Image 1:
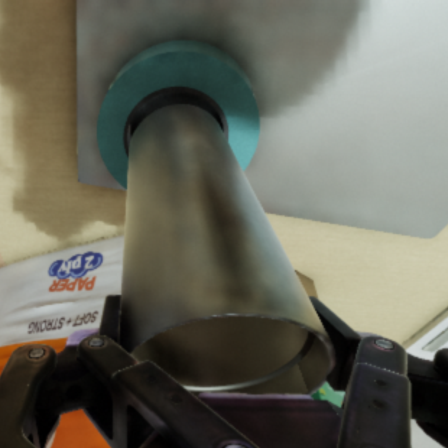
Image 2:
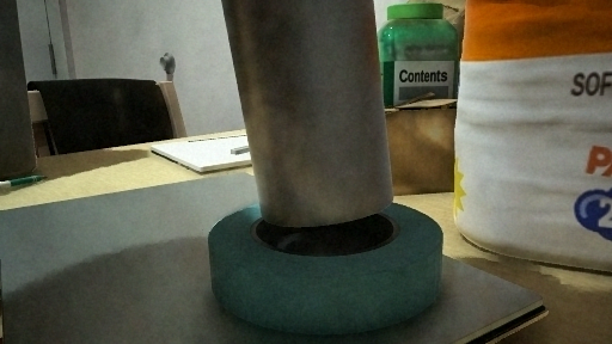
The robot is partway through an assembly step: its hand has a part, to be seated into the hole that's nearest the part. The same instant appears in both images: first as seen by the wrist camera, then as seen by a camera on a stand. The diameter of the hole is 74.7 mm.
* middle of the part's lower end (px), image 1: (175, 151)
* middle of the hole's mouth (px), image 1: (174, 140)
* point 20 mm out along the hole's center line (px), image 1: (173, 153)
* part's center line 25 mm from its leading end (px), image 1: (178, 167)
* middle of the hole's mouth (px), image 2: (324, 226)
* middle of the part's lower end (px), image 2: (327, 208)
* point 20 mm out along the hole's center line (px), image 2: (323, 191)
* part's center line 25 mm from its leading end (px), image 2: (321, 163)
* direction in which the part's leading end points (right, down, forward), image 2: [0.15, 0.98, 0.15]
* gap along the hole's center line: 9.1 mm
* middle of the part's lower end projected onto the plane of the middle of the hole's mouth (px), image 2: (327, 224)
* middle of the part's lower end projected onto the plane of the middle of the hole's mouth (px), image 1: (176, 145)
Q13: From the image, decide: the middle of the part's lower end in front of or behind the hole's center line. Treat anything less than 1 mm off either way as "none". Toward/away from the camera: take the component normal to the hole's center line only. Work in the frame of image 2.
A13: behind
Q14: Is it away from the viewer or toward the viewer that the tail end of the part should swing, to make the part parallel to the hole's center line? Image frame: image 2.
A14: toward
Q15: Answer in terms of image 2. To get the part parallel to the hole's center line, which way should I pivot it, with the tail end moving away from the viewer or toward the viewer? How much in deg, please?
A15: 4° toward
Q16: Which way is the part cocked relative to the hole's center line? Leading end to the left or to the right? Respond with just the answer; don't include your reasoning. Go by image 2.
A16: right
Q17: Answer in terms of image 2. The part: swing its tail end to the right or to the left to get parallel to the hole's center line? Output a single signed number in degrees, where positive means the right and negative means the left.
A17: 7
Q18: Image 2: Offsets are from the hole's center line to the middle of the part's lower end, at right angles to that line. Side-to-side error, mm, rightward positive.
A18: 1.9 mm
